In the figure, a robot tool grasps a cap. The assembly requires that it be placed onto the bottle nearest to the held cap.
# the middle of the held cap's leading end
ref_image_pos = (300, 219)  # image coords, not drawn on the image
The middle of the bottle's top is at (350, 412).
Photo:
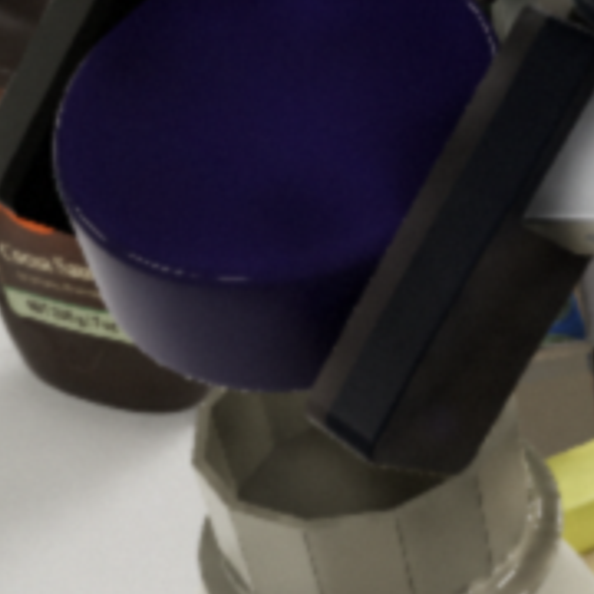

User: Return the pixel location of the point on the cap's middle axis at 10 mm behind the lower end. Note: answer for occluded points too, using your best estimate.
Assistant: (281, 151)

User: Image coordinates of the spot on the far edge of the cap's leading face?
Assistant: (263, 73)

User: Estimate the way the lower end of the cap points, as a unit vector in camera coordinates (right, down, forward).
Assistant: [0.24, 0.52, 0.82]

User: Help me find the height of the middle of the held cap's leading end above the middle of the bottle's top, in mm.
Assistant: 24.4

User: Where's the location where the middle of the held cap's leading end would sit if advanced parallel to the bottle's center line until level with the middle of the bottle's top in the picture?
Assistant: (348, 410)

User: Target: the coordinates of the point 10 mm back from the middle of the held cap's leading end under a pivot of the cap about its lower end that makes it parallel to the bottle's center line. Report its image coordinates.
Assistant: (278, 129)

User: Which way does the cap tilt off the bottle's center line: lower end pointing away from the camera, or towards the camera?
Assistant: away

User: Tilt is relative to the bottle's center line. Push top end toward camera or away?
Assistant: away

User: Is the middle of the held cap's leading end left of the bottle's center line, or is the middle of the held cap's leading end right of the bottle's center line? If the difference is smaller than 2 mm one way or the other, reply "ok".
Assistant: ok

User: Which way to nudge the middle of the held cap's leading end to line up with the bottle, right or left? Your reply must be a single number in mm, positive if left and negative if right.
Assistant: -0.2

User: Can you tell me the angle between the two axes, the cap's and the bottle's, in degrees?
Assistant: 18
